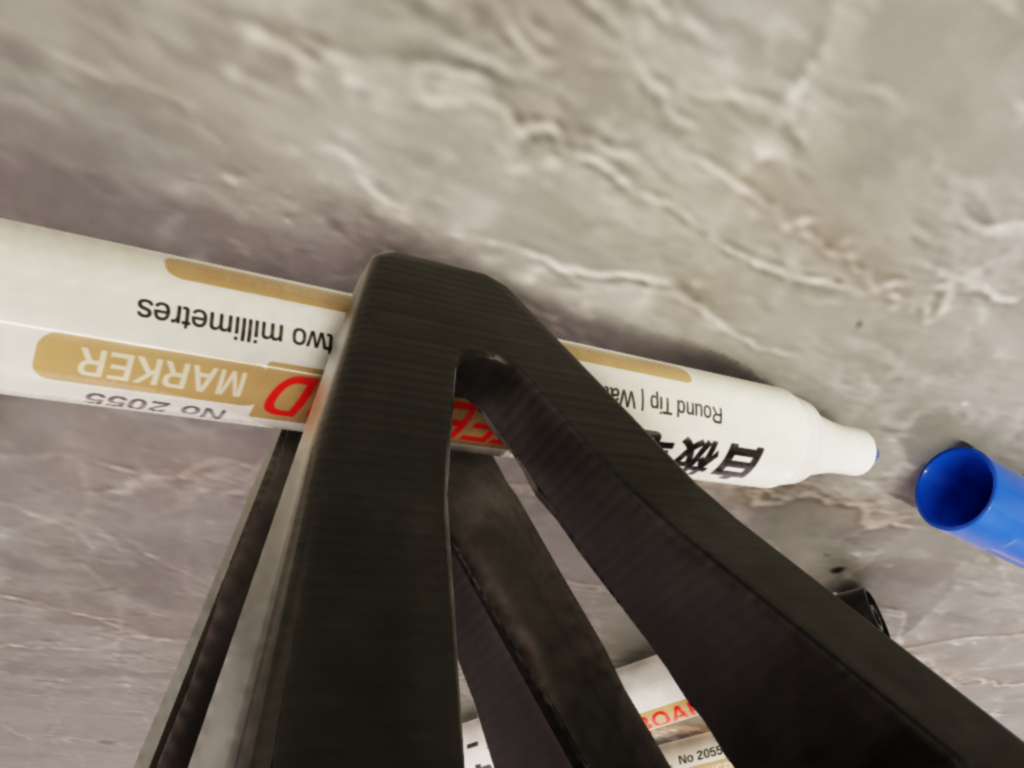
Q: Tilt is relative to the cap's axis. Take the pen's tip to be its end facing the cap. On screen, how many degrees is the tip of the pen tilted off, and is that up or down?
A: 10.6°, up
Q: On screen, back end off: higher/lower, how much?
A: Lower, 10.6°
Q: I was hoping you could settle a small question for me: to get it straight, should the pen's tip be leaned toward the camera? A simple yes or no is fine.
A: Yes
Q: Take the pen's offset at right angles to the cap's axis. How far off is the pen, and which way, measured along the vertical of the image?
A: 1.0 mm toward the bottom
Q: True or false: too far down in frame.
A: True
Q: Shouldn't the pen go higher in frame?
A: Yes
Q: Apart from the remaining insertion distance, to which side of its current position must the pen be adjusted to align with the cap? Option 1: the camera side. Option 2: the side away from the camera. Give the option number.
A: 2
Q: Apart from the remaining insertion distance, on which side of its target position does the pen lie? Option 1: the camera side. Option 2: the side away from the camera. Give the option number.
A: 1
